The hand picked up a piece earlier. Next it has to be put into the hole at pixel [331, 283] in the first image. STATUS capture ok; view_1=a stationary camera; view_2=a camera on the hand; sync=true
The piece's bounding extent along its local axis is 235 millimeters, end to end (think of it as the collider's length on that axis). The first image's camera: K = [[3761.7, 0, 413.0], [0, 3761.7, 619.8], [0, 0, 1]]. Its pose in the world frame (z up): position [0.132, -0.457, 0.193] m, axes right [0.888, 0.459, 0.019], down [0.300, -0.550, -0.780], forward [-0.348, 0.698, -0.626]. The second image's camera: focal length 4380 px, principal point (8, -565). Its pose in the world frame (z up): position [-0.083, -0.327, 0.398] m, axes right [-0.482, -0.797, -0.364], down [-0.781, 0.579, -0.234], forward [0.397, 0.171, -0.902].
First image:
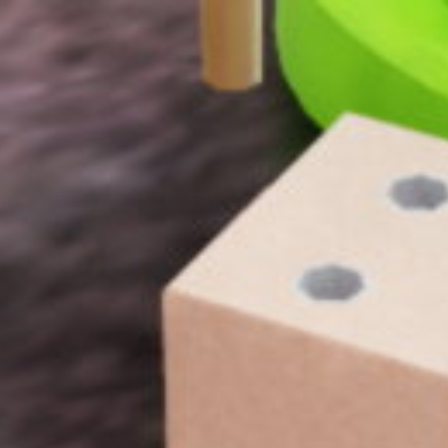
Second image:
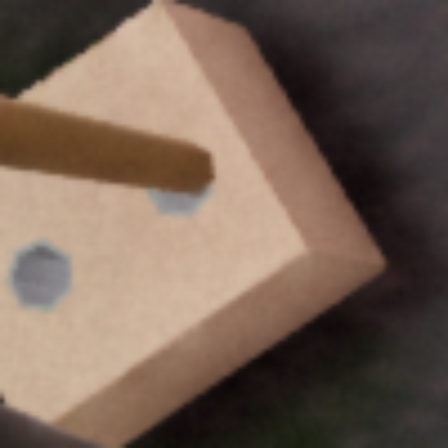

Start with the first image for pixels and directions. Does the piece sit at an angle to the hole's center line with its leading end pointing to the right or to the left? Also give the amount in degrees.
0 degrees
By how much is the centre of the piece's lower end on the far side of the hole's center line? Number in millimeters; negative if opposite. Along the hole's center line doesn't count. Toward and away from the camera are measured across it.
-3
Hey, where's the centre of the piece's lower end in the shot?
(232, 76)
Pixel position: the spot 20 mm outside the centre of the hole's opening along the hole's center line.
(332, 67)
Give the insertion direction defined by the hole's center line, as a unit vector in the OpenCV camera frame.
[-0.02, 0.78, 0.63]
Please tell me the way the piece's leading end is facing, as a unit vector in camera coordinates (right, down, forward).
[-0.02, 0.79, 0.61]
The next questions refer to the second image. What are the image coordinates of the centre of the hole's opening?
(179, 181)
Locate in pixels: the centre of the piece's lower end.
(190, 169)
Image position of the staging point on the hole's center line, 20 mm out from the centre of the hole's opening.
(102, 162)
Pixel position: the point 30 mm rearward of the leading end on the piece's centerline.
(61, 145)
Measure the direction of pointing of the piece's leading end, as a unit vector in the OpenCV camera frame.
[0.37, 0.22, 0.90]
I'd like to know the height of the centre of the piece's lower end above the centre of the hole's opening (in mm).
21 mm
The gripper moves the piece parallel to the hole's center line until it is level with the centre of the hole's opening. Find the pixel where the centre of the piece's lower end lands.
(268, 189)
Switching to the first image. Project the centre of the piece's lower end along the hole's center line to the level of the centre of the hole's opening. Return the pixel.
(235, 306)
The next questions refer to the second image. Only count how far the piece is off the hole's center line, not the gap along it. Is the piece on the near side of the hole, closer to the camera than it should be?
Yes
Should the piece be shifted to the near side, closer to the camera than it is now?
No
